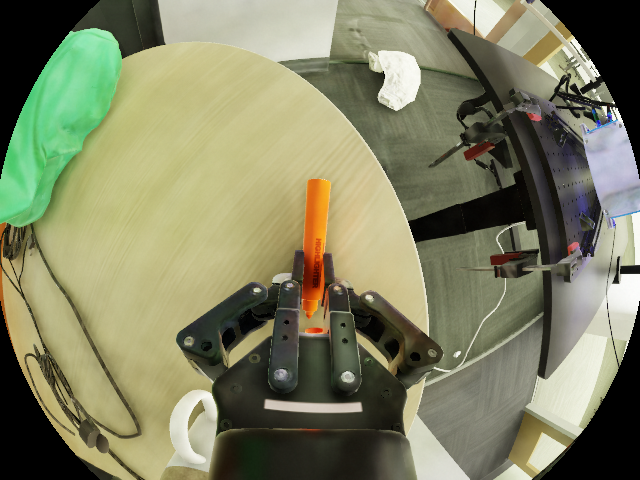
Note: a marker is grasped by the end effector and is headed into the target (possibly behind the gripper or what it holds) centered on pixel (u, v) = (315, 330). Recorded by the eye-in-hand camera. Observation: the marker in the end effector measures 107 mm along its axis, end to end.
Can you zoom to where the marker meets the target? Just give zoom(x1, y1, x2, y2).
zoom(250, 260, 350, 360)
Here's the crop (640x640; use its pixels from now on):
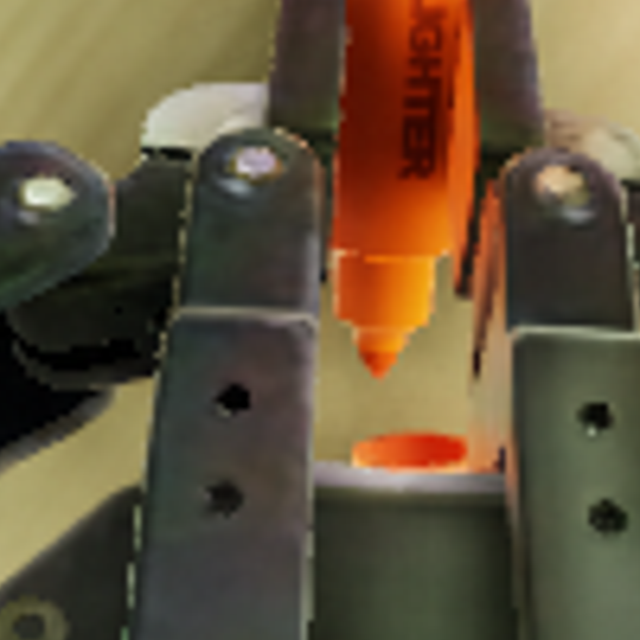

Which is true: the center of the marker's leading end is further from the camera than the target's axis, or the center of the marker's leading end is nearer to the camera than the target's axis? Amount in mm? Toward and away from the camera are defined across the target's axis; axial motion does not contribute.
Hard to tell from this view: probably between 4.0 mm nearer and 7.0 mm further. A closer look or another angle would help.

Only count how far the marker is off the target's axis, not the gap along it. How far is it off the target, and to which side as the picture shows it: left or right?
4.8 mm to the left

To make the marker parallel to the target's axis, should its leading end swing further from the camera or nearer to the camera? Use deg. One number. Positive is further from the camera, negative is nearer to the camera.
-5

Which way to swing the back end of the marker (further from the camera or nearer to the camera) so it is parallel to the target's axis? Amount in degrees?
5 degrees further

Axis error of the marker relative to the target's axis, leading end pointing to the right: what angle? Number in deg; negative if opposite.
-5

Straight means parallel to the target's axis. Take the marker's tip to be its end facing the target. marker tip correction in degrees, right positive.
5
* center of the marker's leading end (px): (376, 382)
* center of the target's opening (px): (417, 450)
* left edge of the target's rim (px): (367, 451)
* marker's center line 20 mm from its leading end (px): (387, 226)
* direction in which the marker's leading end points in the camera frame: [-0.07, 1.00, 0.01]
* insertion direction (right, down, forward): [0.02, 1.00, -0.07]
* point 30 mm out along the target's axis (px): (412, 214)
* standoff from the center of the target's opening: 9.0 mm
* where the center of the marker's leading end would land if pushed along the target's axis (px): (378, 451)
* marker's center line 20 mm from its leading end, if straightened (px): (372, 223)
